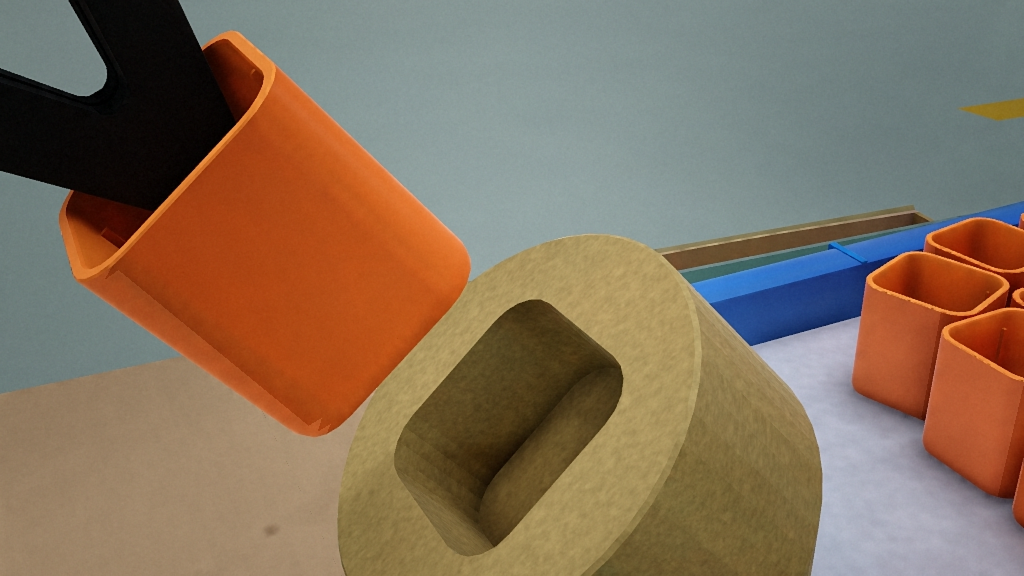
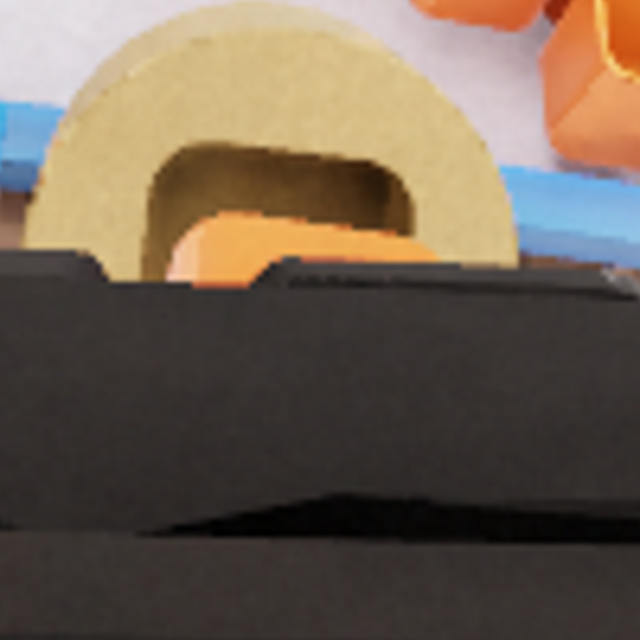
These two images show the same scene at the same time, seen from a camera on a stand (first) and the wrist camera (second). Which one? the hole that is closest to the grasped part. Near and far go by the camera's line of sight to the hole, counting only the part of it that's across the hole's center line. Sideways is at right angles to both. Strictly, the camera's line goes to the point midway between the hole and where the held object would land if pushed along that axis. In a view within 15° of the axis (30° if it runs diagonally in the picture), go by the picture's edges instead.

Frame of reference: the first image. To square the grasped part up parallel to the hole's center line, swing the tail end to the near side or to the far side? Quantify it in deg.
1° to the near side
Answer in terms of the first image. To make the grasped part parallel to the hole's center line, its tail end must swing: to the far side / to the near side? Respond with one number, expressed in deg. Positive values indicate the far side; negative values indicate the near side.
-1
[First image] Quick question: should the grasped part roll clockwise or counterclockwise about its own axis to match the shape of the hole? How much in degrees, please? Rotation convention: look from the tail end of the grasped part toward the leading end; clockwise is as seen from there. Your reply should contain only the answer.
1° counterclockwise
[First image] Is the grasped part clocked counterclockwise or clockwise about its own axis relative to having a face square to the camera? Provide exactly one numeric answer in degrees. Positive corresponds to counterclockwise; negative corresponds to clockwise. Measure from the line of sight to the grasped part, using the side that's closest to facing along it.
-6
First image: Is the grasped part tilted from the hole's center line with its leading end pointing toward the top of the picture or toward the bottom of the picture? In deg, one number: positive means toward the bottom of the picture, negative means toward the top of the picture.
1
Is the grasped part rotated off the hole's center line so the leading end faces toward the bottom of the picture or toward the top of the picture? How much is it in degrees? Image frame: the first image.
1° down
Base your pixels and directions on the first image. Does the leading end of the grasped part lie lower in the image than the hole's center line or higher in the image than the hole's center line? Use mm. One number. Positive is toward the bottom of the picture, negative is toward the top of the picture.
0.3
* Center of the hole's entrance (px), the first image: [501, 419]
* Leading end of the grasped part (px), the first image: [364, 315]
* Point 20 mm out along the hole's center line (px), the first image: [410, 348]
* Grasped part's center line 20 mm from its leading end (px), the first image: [253, 224]
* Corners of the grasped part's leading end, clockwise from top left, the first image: [405, 193], [492, 271], [316, 461], [256, 353]
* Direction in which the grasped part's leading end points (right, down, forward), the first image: [0.61, 0.57, 0.55]
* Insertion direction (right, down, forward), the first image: [0.61, 0.55, 0.57]
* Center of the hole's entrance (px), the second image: [272, 280]
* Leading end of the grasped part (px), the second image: [298, 356]
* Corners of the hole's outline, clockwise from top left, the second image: [155, 134], [424, 167], [380, 417], [125, 390]
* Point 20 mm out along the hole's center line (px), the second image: [286, 328]
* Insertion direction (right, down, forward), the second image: [0.03, -0.36, 0.93]
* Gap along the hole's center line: 29.1 mm
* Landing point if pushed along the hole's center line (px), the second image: [277, 282]
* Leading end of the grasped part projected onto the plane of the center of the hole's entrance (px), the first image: [501, 422]
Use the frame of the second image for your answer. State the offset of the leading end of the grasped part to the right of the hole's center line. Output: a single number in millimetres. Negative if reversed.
0.4
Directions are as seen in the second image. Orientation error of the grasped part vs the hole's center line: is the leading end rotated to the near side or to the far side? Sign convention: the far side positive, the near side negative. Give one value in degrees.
2
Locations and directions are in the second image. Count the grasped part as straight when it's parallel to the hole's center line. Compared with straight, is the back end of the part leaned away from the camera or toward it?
Toward the camera
